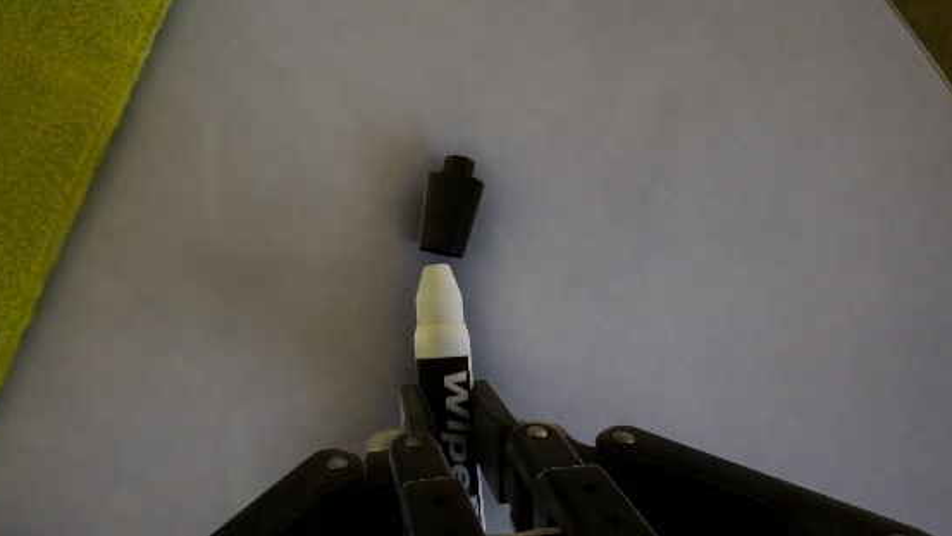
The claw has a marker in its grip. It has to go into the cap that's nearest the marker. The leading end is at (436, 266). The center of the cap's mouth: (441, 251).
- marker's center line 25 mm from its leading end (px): (441, 345)
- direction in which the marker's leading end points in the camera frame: [-0.06, -1.00, 0.07]
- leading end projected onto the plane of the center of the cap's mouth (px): (439, 249)
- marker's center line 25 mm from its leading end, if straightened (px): (420, 343)
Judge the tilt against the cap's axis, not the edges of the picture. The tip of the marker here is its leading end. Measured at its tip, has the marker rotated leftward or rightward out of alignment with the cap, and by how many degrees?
Leftward, 15°
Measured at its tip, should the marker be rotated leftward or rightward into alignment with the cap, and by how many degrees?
Rightward, 15°
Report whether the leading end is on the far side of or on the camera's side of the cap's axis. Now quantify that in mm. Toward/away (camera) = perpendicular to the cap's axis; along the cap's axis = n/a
Can't tell exactly from this view: somewhere between 9.0 mm to the camera's side and 10.0 mm to the far side. I'd look again from closer, or from another side.
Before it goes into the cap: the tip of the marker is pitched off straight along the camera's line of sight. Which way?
Away from the lens
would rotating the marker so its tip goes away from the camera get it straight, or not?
no
